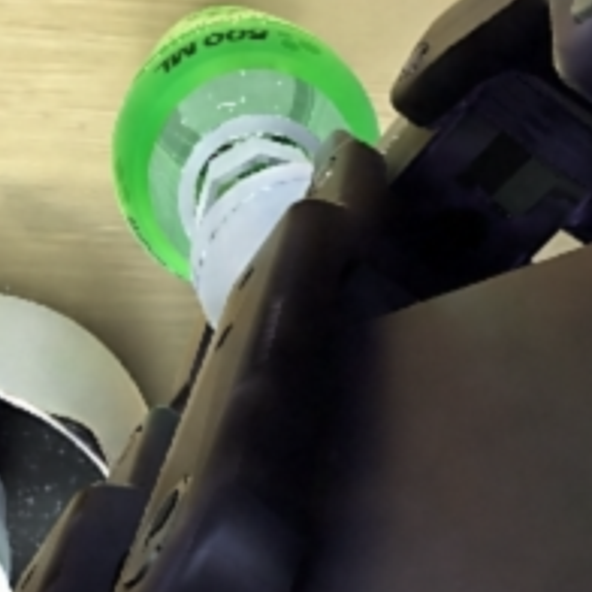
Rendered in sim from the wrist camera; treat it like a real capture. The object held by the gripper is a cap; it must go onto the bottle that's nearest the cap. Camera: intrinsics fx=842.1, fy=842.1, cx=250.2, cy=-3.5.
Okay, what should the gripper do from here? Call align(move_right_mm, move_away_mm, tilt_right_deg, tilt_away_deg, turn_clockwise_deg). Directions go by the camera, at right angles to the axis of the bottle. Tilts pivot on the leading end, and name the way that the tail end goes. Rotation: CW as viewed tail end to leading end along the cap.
align(-0.1, -0.6, -12, -25, 0)
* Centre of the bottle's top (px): [268, 224]
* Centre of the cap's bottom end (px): [275, 243]
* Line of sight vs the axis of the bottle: 16°
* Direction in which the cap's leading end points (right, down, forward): [-0.37, -0.34, 0.86]
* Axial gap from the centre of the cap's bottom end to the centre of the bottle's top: 8.6 mm
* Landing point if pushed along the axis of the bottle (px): [270, 228]
